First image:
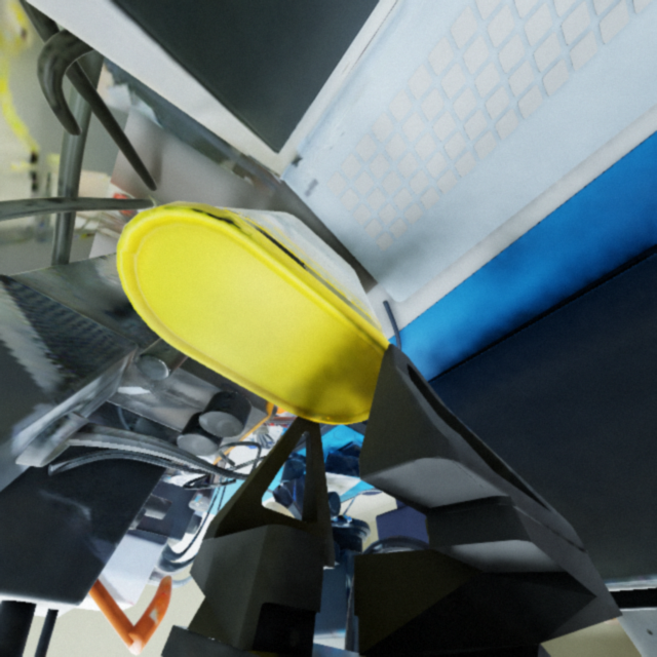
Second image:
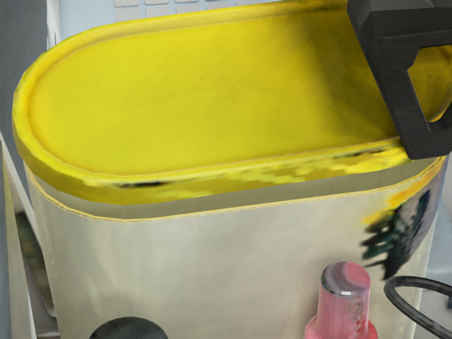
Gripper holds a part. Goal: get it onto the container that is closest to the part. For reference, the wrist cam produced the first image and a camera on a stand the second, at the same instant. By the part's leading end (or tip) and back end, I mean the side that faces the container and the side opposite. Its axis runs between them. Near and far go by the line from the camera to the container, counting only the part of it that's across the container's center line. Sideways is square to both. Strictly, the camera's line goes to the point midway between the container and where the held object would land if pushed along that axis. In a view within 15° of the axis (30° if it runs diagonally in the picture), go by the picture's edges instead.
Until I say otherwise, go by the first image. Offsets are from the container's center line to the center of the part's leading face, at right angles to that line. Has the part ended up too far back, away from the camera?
Yes

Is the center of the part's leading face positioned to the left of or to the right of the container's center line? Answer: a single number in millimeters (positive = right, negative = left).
0.4

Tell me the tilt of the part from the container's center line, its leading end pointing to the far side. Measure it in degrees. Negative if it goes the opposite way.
-5

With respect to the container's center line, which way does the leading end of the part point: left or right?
Right

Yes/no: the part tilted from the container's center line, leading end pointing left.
No
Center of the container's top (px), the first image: (284, 323)
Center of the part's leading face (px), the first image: (278, 337)
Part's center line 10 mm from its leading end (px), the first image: (273, 348)
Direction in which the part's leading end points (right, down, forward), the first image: [0.10, -0.56, 0.82]
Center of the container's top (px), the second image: (240, 134)
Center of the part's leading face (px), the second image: (242, 103)
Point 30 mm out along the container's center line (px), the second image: (239, 68)
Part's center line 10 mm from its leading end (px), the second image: (242, 82)
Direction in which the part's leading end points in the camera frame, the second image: [0.01, 0.70, 0.71]
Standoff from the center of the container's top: 15.2 mm
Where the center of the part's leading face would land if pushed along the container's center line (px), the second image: (242, 136)
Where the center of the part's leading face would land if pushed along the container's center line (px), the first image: (284, 324)

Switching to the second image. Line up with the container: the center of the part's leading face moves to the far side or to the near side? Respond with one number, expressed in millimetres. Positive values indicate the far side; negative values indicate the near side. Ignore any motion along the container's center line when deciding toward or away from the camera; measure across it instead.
0.9
